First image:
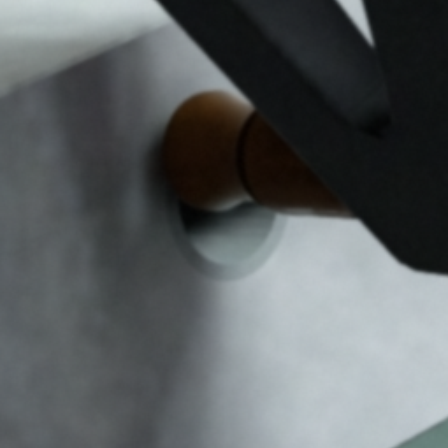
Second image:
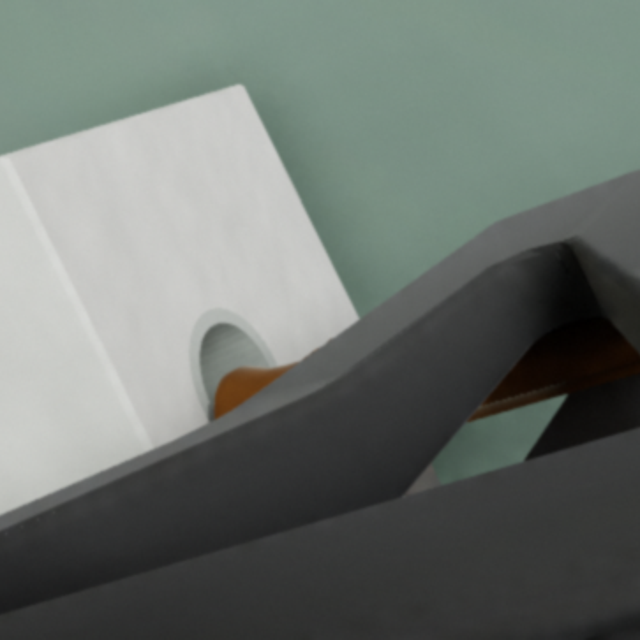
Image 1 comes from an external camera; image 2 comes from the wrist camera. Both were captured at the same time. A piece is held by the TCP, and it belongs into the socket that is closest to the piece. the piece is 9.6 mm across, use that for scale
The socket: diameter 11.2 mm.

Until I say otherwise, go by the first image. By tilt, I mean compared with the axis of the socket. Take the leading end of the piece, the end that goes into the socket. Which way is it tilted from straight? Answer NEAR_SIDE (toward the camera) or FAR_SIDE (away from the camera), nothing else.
FAR_SIDE
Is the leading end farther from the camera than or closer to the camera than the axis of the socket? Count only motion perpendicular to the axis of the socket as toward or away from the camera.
closer
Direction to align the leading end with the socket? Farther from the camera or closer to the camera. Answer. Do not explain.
farther
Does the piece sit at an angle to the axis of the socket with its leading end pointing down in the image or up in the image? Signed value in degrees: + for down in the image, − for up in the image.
-0.9
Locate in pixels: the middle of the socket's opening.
[229, 194]
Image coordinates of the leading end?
[205, 149]
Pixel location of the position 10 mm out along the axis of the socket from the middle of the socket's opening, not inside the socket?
[317, 198]
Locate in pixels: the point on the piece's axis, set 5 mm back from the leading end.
[245, 152]
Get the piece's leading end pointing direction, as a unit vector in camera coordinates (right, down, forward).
[-0.68, -0.01, 0.73]
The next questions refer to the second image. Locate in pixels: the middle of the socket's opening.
[240, 383]
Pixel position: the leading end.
[243, 426]
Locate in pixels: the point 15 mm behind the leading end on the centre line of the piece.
[399, 378]
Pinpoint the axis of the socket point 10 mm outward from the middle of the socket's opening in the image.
[334, 342]
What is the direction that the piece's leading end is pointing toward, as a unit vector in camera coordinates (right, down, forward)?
[-0.87, 0.33, 0.37]
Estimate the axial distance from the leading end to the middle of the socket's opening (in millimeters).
1.4
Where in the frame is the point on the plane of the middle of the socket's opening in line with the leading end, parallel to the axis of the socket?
[230, 431]
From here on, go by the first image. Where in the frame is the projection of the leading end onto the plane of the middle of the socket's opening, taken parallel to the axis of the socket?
[192, 149]
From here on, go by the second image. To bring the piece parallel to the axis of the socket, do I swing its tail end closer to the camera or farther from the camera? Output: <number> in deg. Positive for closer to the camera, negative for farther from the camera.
0.0
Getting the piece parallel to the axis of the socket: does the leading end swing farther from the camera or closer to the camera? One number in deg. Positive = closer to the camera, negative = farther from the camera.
0.0
